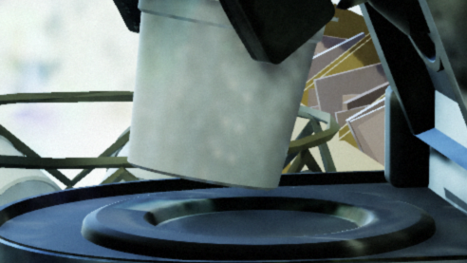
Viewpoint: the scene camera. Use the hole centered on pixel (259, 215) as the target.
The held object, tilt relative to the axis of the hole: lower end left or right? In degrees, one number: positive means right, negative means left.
-10.2

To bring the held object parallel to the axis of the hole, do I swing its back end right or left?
left

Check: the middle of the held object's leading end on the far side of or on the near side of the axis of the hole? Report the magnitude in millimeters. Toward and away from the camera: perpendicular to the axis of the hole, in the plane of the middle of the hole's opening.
far side, 6.2 mm

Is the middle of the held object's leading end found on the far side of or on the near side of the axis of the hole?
far side

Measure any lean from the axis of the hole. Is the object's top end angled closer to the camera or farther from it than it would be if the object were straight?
It's angled farther from the camera.

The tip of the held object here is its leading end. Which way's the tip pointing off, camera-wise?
Toward the camera.

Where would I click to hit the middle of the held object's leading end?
[202, 177]

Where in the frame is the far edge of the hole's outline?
[258, 195]

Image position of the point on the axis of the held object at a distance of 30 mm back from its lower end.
[224, 54]

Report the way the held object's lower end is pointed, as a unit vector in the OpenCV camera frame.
[-0.18, 0.98, 0.01]

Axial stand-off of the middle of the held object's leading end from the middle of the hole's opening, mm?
8.3 mm

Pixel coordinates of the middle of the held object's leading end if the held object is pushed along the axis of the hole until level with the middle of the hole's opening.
[202, 210]

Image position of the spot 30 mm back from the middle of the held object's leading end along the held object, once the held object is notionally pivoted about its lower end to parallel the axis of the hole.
[202, 53]
